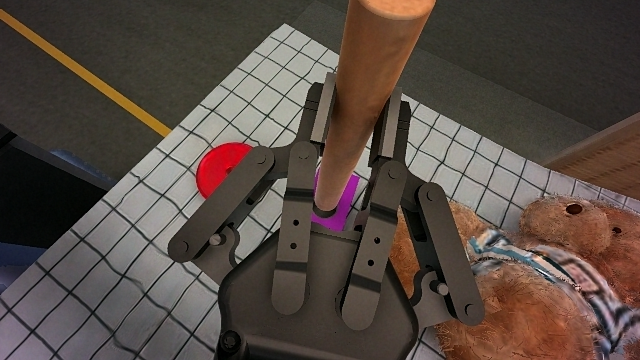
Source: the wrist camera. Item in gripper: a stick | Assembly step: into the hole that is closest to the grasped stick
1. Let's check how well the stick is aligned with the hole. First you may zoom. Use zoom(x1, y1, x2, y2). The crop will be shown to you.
zoom(270, 150, 370, 250)
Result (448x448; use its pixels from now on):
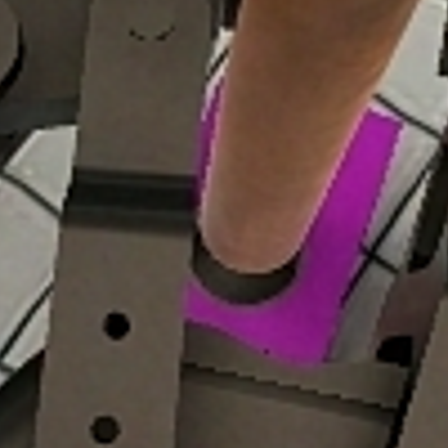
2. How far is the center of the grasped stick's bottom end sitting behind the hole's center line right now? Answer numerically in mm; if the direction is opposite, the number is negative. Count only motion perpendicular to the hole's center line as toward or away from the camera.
0.4
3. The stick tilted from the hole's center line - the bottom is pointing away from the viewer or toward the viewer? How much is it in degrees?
0°
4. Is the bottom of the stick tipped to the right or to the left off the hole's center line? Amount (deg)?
1° left
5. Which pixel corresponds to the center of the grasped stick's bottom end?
(251, 223)
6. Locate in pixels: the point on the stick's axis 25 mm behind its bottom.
(261, 193)
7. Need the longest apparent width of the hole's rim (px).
113
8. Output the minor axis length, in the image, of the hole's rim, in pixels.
108
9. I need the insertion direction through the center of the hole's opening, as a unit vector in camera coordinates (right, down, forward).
[-0.06, 0.37, 0.93]
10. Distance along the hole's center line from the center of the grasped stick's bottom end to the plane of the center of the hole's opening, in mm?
Can't tell exactly from this far: probably 11 to 44 mm. A closer look would settle it.
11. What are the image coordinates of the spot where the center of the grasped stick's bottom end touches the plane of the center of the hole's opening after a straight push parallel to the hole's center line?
(245, 247)
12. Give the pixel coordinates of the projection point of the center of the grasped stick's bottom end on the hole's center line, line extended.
(251, 224)
